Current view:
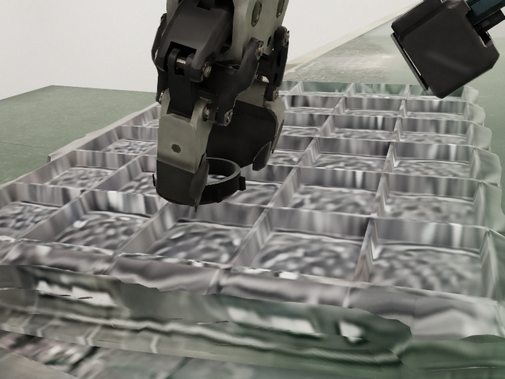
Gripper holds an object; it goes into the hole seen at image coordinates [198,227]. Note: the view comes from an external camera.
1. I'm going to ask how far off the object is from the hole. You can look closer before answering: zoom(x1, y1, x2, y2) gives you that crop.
zoom(60, 30, 320, 290)
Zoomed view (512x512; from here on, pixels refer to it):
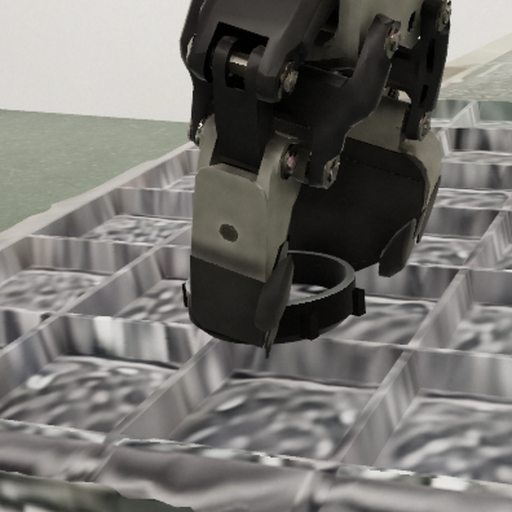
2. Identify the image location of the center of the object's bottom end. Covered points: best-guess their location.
(274, 316)
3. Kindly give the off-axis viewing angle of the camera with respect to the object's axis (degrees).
69 deg
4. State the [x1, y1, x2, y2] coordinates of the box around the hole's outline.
[119, 332, 405, 461]
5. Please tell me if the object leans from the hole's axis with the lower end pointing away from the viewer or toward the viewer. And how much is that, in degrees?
Toward, 1 deg
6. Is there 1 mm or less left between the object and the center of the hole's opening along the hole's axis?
No
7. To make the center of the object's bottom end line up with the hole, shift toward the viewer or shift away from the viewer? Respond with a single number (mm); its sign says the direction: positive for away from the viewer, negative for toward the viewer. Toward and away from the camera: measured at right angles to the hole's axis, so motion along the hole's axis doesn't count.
-21
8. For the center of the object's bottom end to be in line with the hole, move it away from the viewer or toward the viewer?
Toward
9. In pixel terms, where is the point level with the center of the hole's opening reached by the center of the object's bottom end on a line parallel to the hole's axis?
(276, 356)
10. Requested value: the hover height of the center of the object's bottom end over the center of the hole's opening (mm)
12 mm
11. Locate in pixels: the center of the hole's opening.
(272, 389)
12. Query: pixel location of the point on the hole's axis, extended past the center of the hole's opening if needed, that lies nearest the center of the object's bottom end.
(269, 347)
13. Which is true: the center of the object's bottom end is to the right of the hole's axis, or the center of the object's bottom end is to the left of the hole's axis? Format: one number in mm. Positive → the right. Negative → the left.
2
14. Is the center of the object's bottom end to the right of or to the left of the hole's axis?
Right
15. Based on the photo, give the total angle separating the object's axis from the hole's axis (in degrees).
1 deg
